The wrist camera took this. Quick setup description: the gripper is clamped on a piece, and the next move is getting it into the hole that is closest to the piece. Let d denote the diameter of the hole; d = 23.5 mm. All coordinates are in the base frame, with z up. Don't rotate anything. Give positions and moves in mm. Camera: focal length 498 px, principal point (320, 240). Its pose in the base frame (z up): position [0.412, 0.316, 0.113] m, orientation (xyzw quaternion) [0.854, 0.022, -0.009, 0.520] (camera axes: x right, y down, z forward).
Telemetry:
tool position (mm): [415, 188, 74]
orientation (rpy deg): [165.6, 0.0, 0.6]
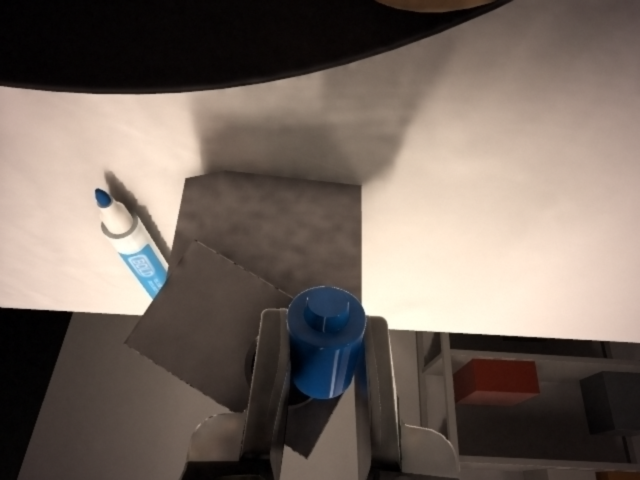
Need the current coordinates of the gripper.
[415, 188, 74]
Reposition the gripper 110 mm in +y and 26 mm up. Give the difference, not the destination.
[0, 110, 26]
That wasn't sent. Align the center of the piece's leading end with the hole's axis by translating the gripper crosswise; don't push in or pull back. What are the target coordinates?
[405, 188, 73]
